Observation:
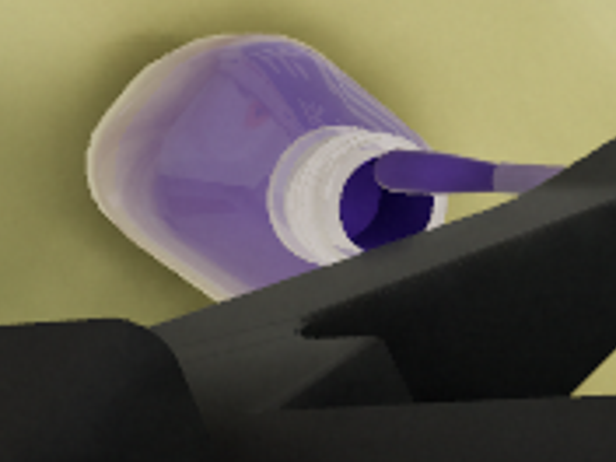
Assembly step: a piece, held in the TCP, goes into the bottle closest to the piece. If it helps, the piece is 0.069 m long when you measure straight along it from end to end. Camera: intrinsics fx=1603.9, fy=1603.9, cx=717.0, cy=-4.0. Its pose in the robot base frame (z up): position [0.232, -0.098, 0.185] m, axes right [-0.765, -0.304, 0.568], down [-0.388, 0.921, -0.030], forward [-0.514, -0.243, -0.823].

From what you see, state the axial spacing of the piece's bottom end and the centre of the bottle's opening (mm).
2.0
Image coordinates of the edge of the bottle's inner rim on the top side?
[397, 156]
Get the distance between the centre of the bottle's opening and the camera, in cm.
15.1 cm
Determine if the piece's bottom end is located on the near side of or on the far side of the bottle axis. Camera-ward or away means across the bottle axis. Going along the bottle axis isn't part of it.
near side
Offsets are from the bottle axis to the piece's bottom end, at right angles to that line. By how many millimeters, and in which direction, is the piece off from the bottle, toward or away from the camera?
2.0 mm toward the camera
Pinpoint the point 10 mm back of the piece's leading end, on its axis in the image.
[476, 176]
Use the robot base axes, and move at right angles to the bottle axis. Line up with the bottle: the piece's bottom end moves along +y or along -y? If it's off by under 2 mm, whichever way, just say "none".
+y
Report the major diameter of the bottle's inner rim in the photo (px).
100
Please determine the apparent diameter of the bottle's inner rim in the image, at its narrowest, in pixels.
90
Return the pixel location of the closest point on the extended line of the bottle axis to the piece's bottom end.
[396, 206]
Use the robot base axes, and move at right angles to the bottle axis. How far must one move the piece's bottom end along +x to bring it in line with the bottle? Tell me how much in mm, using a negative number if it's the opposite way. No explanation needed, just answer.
-2.5
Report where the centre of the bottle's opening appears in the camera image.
[387, 205]
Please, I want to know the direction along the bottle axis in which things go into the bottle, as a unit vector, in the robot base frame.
[0.00, 0.00, -1.00]
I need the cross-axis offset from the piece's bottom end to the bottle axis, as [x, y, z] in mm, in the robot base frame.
[-2.5, 2.7, 0.0]
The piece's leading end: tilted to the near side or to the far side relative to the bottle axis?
near side
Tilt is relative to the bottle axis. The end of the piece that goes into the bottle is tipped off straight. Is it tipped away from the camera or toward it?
toward
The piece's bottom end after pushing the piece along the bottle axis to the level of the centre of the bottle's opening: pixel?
[374, 167]
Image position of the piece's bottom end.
[382, 169]
